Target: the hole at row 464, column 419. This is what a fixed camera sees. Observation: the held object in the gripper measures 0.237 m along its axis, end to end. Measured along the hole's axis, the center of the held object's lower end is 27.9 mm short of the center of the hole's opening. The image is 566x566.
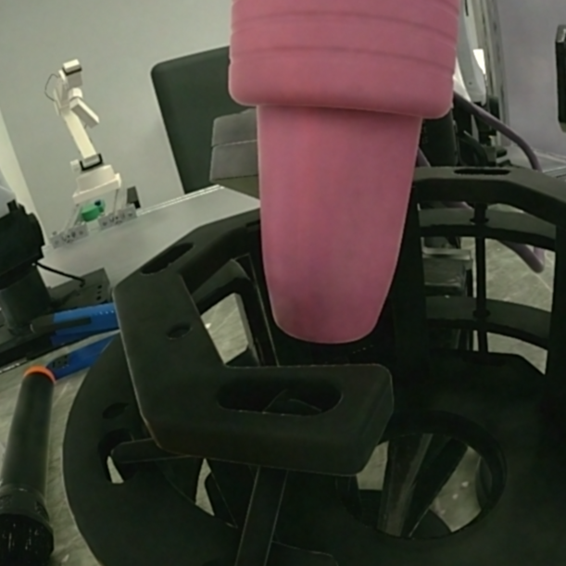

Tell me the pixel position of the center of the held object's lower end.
[324, 324]
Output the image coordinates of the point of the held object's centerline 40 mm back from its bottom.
[341, 72]
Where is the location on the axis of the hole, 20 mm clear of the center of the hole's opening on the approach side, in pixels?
[415, 381]
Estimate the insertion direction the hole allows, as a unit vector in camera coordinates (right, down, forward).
[0.20, 0.80, 0.56]
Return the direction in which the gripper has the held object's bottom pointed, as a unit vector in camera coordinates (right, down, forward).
[-0.05, 0.88, 0.47]
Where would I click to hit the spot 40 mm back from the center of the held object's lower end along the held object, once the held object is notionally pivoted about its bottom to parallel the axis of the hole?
[271, 76]
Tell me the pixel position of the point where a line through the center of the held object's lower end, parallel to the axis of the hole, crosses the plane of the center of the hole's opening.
[347, 442]
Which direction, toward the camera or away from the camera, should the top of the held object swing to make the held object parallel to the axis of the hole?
Toward
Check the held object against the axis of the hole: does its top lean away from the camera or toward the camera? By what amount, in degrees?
Away, 8 deg
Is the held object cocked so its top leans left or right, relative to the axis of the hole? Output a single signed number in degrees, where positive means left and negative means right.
-14
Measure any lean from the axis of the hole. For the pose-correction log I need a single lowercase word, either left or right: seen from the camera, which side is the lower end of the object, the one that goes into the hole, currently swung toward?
left
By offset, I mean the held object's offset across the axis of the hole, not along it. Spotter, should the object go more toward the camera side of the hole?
Yes
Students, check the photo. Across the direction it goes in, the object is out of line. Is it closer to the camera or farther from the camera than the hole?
Farther
